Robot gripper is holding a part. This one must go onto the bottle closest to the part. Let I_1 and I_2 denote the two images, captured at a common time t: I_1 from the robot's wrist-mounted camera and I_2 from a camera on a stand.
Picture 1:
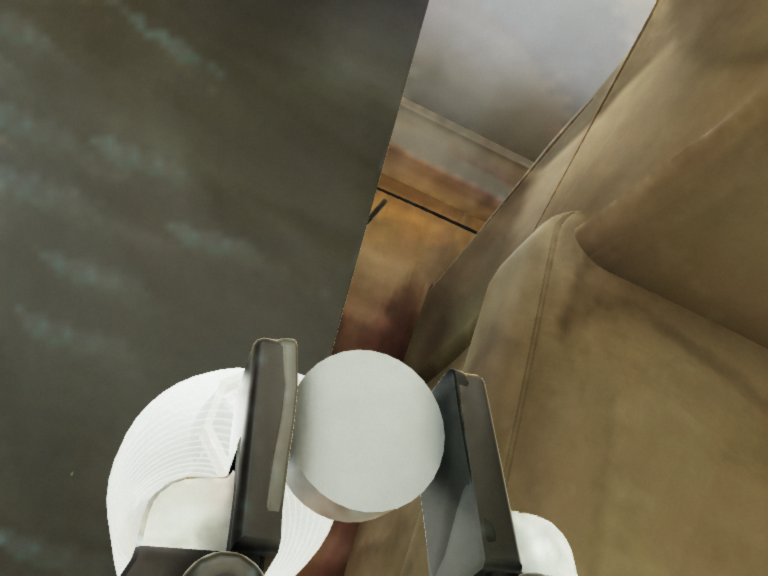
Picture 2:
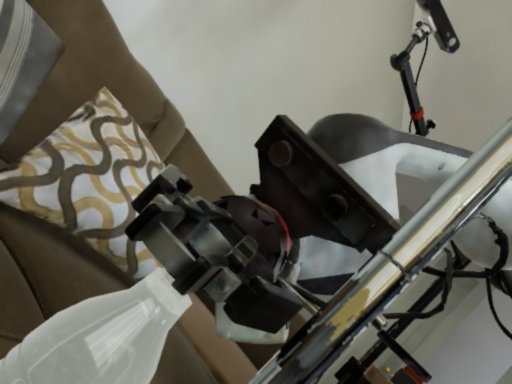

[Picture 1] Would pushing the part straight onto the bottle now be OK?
No. Shift the part 15.7 mm to the left and 3.5 mm toward the top of the picture. Then guide it straight on.
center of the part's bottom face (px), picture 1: (350, 442)
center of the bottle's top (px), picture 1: (269, 421)
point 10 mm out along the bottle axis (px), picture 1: (279, 405)
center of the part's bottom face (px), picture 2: (160, 258)
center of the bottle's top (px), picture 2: (175, 285)
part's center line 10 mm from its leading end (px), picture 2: (175, 245)
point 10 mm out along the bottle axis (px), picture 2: (190, 270)
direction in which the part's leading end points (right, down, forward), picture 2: [-0.73, 0.67, -0.14]
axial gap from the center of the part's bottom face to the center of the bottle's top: 2.8 mm
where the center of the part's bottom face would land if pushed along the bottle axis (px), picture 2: (156, 262)
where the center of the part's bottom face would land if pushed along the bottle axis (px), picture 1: (346, 446)
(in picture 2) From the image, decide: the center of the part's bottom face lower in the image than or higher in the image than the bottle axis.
higher
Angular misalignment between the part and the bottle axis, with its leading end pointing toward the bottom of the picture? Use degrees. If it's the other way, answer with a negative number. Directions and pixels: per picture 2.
0
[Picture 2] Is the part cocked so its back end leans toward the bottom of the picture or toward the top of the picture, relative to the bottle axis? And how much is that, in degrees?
0°
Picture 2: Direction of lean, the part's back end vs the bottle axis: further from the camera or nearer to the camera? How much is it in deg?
0°
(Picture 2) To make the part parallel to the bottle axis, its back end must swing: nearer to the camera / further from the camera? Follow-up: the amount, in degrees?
0°
